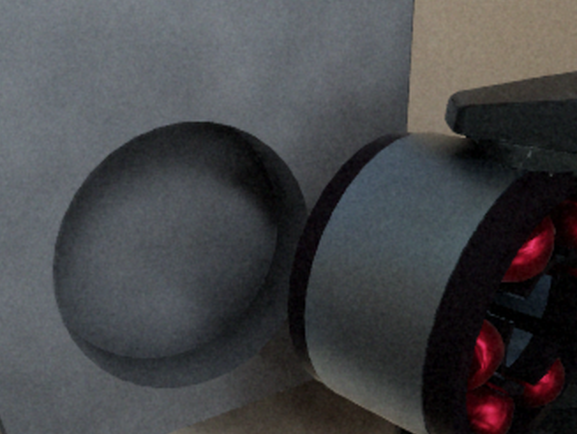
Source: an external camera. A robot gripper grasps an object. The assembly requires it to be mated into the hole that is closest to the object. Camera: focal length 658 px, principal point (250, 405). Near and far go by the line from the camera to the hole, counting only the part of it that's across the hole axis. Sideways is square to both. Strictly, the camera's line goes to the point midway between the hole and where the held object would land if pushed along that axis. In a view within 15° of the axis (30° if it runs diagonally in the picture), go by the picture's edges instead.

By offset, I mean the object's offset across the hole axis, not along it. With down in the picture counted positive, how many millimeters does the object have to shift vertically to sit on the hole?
15.2 mm

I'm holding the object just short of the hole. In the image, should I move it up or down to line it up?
down

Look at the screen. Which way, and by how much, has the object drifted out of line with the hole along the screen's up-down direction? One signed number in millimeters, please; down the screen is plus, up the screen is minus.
-15.2 mm

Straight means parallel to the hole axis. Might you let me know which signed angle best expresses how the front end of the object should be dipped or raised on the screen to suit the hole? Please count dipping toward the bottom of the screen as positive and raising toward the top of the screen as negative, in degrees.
-10.6°

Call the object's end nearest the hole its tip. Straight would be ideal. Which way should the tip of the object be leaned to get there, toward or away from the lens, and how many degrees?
Away from the lens, 9.7°

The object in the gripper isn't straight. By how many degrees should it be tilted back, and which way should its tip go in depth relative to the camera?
9.7°, tip away from the camera

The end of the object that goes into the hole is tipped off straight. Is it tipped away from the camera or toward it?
toward

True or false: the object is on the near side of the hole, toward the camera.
False

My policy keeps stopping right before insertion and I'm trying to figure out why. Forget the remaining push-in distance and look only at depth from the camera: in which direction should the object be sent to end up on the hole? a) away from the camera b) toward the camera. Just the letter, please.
b
